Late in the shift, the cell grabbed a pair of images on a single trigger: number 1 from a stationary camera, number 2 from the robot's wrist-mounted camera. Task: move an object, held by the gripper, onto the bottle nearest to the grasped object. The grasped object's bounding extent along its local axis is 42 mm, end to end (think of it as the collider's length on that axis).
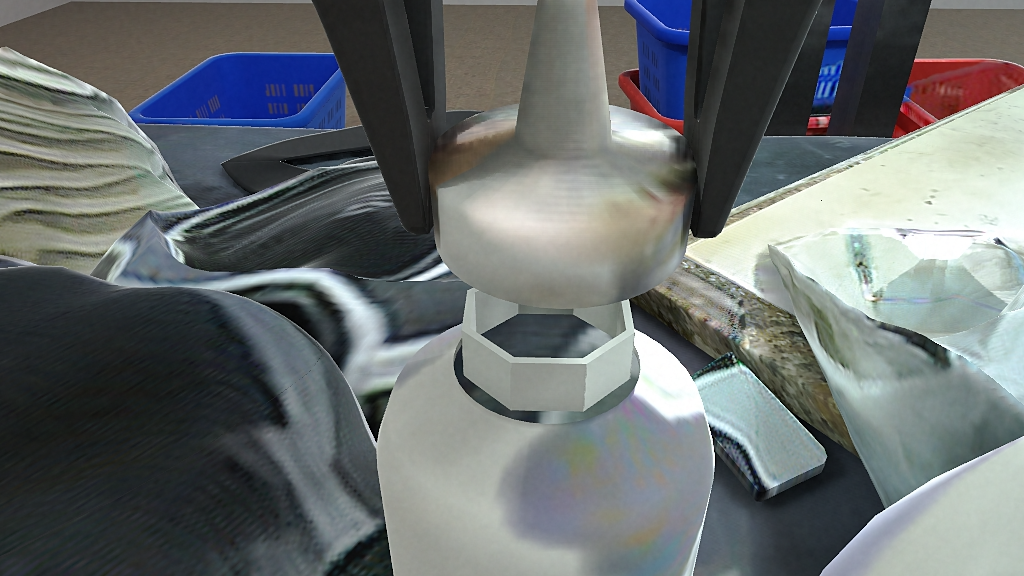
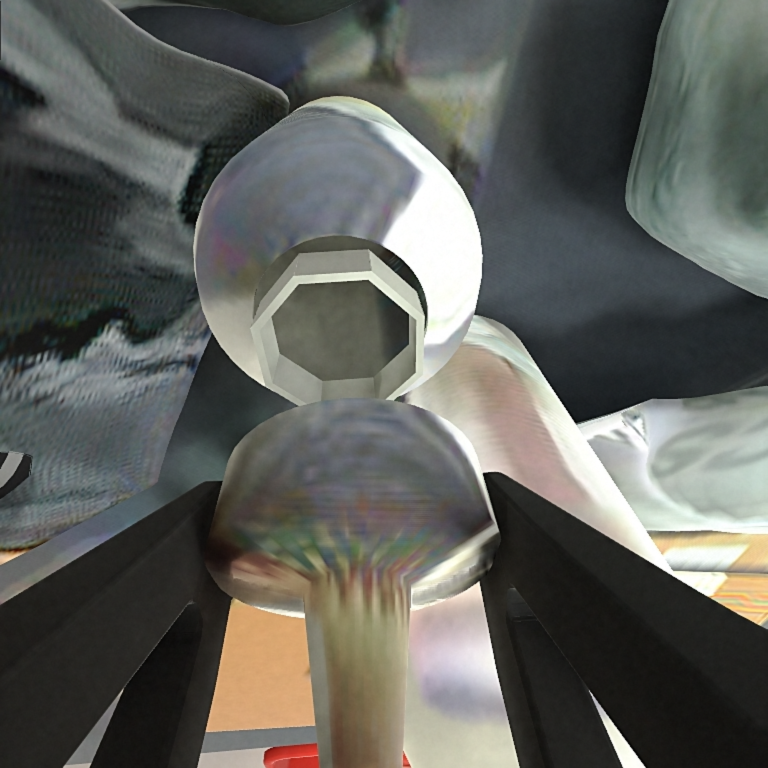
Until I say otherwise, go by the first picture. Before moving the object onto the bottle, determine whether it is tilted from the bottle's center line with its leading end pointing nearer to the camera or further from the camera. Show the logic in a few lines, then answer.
If it were straight, the object would be seen about 61° from end-on
It's seen about 56° from end-on
Its back end leans 61 - 56 = 5° nearer to the camera, so its leading end points further from the camera
Answer: further

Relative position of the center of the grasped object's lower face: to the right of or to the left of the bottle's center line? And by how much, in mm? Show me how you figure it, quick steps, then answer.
Leading end at [559, 233], bottle at [547, 309]
Gap along the axis ≈ 20.9 mm
Pushed straight on, it lands at [556, 344]
Its miss has a component of 10.1 px to the right
Scale that way ≈ 5.86 px/mm
Offset = 10.1 / 5.86 = 1.7 mm
Answer: right, 1.7 mm

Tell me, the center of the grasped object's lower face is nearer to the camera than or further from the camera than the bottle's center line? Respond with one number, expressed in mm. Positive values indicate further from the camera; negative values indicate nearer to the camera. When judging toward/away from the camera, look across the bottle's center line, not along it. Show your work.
The first picture: leading end at [559, 233], bottle at [547, 309]
The second picture: leading end at [355, 482], bottle at [341, 353]
Let g be the gap along the axis, d the offset away from the first picture's camera, and s the offset to the right in the first picture
s ≈ 1.7 mm
In the first picture it looks 11.5 mm out along the axis: 0.82 g + 0.57 d = 11.5
In the second picture it looks 19.5 mm out along the axis: 0.53 g - 0.84 d - 0.08 s = 19.5
Solving: g = 21.0 mm, d = -10.1 mm
Answer: -10.1
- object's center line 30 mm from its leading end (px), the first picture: [566, 30]
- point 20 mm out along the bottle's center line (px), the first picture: [549, 208]
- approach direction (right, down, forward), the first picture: [0.01, 0.84, 0.54]
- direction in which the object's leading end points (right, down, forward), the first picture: [0.01, 0.79, 0.62]
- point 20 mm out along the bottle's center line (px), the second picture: [339, 430]
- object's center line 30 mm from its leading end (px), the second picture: [360, 742]
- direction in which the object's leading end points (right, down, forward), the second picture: [-0.07, -0.67, 0.74]
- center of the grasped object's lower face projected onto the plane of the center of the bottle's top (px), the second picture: [353, 396]

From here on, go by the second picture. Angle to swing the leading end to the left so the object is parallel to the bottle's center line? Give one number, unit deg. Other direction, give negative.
0
